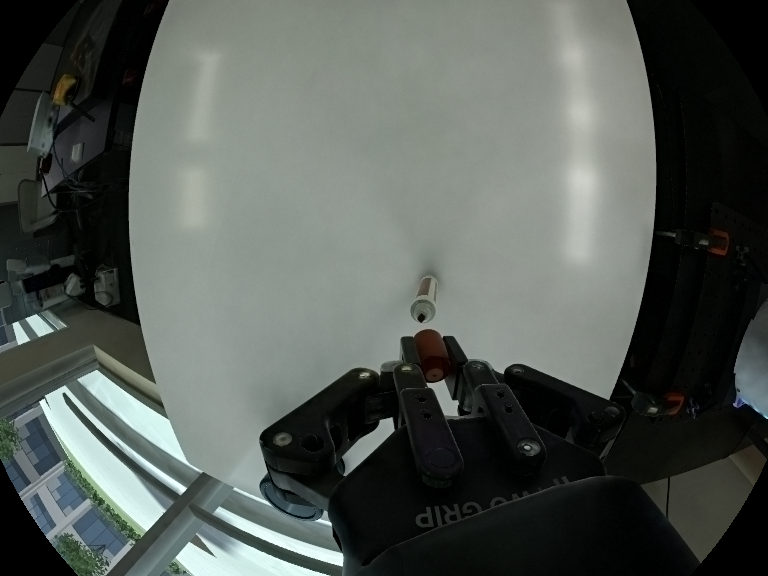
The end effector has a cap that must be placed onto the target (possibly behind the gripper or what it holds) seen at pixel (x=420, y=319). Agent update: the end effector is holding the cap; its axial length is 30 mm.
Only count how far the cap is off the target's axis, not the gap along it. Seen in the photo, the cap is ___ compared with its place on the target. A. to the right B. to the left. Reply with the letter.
A
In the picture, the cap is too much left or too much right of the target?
Too much right
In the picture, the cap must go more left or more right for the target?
More left
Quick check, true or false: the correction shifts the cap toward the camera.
True
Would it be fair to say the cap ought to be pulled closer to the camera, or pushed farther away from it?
pulled
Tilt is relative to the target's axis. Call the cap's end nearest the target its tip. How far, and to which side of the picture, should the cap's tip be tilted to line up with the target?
13° to the right
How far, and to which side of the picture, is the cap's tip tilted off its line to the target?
13° to the left
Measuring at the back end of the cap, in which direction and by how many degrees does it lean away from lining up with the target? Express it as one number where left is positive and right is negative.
-13°
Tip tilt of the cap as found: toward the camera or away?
As found, the tip is tilted 9° toward the camera.
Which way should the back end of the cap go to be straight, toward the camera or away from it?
Toward the camera, by 9°.
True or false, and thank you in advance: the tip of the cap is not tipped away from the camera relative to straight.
True
